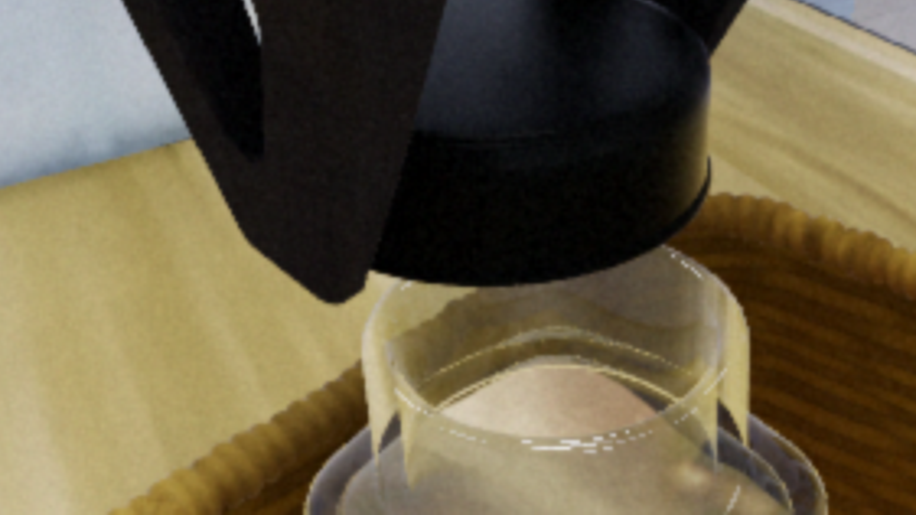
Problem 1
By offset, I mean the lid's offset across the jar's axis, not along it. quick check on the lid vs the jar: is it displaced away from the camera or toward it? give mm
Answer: away from the camera, 9.8 mm
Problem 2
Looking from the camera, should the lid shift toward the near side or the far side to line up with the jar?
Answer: Near side
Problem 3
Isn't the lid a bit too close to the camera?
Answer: No
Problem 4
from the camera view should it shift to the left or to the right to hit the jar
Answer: to the right
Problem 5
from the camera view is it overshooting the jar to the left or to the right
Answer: to the left
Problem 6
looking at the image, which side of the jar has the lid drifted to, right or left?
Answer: left
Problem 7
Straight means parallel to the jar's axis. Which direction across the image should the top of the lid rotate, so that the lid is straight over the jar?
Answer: Left
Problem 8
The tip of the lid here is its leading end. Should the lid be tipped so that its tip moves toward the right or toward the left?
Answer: Its tip should move toward the right.
